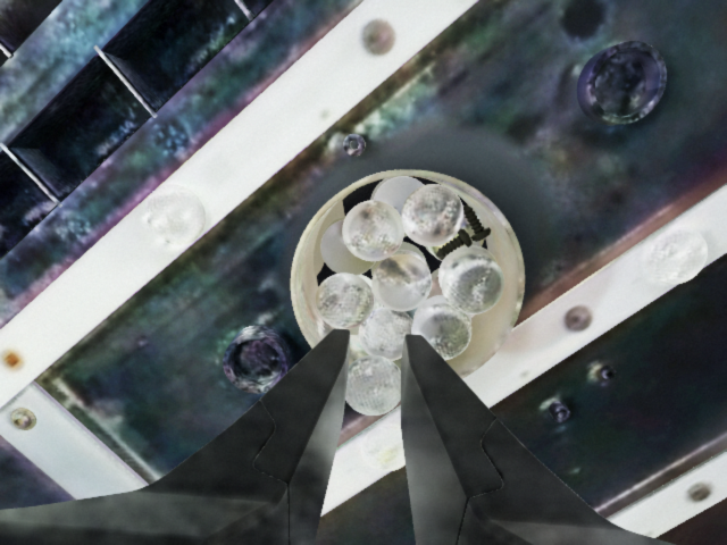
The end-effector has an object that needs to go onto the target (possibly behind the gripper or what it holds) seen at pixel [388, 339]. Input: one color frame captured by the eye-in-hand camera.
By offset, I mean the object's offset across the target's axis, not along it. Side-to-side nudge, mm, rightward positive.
4.7 mm
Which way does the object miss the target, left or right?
left
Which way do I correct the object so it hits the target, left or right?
right
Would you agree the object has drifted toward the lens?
No
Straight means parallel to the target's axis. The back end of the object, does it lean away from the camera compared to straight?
No
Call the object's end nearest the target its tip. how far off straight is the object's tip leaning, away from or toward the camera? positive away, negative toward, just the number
+7°
